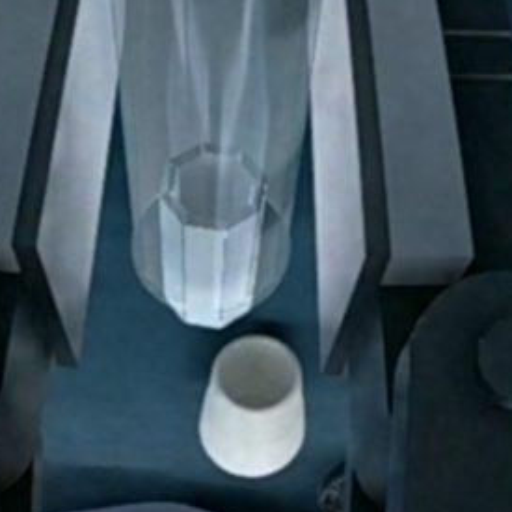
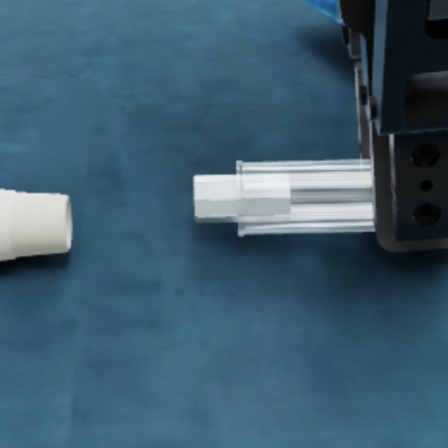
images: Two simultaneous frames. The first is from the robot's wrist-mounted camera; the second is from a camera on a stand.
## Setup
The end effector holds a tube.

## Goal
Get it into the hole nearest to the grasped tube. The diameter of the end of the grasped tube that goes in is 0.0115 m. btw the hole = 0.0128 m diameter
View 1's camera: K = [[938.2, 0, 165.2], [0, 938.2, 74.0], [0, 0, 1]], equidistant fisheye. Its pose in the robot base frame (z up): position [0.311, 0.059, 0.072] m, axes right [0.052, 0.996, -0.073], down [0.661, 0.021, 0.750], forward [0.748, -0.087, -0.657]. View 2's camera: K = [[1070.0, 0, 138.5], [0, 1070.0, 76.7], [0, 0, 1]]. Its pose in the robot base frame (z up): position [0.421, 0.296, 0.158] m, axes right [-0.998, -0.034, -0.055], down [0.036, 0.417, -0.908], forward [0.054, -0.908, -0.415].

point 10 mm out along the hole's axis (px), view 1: (258, 347)
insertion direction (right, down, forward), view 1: [0.05, 0.66, 0.75]
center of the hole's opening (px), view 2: (68, 223)
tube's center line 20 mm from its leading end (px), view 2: (272, 197)
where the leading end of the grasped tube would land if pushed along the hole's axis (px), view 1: (212, 381)
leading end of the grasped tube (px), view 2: (194, 199)
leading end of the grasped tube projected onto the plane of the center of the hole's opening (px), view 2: (70, 202)
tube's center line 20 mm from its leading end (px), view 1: (212, 206)
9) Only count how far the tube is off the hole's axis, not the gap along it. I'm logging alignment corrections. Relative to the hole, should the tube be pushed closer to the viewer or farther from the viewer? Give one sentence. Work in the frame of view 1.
It should be pushed farther from the viewer.
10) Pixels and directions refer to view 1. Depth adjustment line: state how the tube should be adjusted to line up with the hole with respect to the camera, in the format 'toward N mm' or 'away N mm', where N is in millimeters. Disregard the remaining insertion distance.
away 1.8 mm
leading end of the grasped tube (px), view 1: (210, 287)
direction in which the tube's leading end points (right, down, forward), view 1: [0.03, 0.66, 0.75]
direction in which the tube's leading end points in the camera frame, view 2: [-1.00, 0.03, 0.08]
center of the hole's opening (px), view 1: (256, 373)
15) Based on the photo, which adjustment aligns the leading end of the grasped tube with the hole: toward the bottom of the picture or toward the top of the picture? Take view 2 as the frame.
down
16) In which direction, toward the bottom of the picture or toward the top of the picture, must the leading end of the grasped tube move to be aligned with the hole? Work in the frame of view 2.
down
